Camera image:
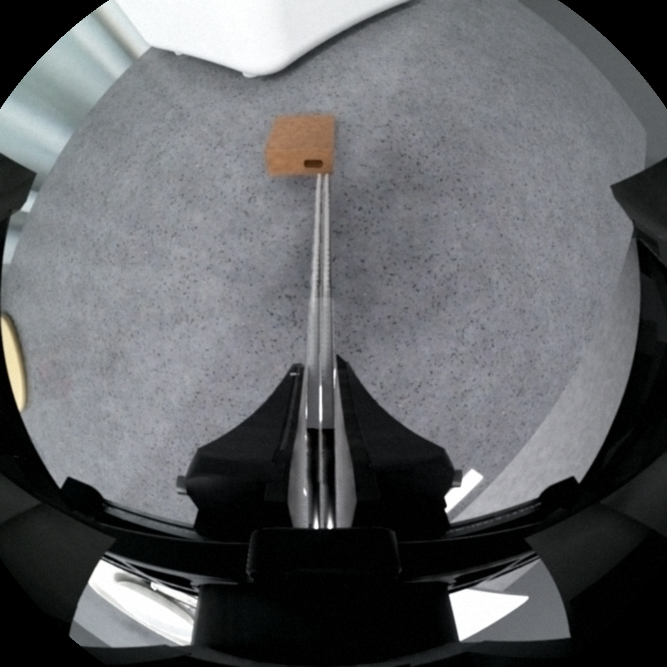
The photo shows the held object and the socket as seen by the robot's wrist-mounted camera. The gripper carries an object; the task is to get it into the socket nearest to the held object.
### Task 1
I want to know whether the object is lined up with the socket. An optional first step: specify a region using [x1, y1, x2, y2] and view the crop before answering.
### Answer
[270, 120, 370, 220]
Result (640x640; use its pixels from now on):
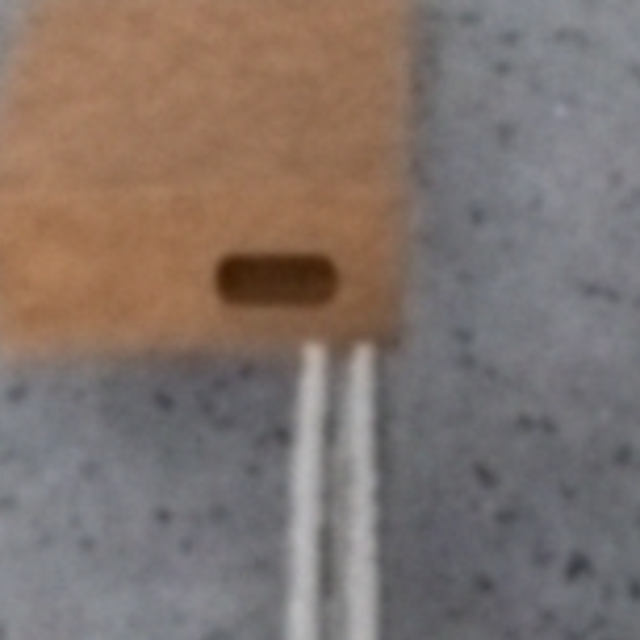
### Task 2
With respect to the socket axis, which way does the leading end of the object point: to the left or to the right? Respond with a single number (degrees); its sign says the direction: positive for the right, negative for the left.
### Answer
-1.5
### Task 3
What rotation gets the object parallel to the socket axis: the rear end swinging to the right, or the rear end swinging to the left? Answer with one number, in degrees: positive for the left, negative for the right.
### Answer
1.5
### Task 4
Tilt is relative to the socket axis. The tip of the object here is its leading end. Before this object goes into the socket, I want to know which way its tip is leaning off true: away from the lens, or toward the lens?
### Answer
Toward the lens
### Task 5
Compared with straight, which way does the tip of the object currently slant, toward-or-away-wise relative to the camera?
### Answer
Toward the camera
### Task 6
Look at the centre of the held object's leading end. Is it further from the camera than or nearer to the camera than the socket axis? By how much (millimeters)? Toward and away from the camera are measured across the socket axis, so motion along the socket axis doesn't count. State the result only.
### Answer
0.7 mm nearer
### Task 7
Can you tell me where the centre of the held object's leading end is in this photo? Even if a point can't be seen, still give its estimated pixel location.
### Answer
(342, 353)
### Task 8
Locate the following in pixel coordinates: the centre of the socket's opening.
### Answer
(276, 280)
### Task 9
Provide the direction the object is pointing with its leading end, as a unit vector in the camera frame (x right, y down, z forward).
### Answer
[0.00, -0.98, 0.18]
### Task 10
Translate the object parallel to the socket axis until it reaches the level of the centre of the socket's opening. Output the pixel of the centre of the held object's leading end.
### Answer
(346, 279)
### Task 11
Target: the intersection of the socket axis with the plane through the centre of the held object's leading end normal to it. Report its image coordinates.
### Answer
(268, 354)
